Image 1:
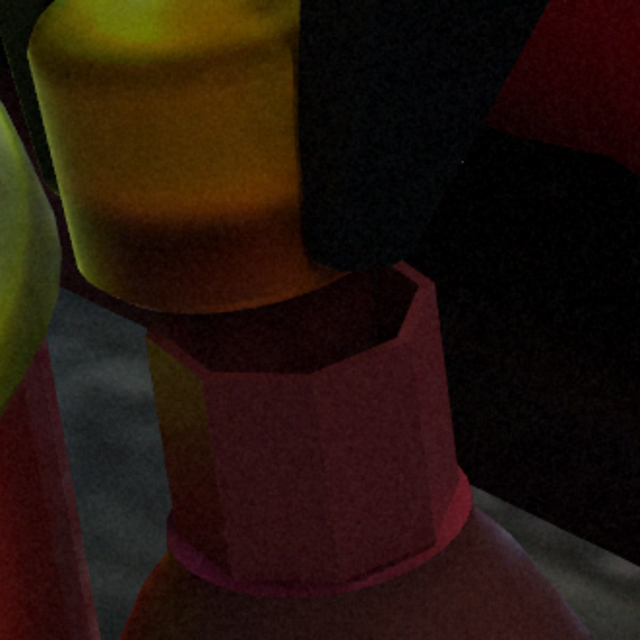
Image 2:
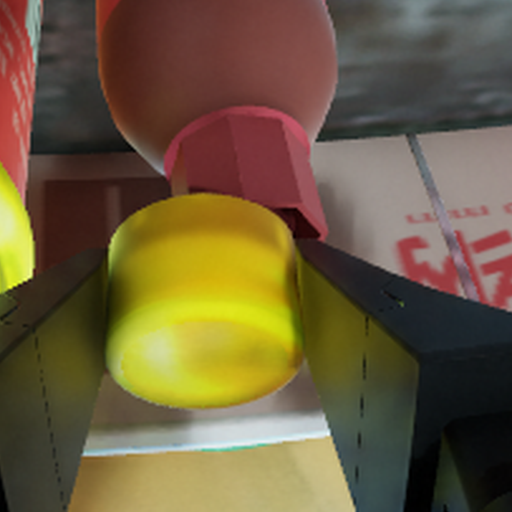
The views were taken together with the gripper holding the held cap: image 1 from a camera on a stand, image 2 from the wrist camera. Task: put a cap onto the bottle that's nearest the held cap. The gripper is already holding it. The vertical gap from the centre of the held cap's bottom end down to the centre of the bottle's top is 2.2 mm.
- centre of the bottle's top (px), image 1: (289, 308)
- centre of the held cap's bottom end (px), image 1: (247, 241)
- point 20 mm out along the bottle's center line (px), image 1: (264, 130)
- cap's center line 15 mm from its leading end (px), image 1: (217, 106)
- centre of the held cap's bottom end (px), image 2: (202, 246)
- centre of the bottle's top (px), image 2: (254, 247)
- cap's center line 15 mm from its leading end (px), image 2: (203, 312)
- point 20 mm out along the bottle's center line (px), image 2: (270, 332)
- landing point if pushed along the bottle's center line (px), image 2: (200, 238)
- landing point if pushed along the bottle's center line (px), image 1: (250, 260)
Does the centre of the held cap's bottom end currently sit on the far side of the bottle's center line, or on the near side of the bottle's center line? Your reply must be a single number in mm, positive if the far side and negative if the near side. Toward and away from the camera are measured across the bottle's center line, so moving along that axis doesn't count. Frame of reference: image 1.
11
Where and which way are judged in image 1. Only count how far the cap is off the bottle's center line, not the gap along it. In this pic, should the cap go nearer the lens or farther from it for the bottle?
Nearer
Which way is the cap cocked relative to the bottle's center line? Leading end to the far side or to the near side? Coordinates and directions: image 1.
near side
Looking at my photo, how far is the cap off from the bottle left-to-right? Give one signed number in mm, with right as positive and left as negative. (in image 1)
-3 mm
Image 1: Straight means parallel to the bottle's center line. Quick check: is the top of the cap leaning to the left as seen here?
Yes.
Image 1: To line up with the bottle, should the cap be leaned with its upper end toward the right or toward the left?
Its upper end should be leaned toward the right.
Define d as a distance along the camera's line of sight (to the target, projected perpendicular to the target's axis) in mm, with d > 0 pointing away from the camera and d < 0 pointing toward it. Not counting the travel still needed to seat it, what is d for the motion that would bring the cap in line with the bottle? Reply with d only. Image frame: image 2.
6
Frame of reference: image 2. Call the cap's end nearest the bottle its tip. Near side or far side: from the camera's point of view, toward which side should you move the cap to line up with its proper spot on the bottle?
Far side
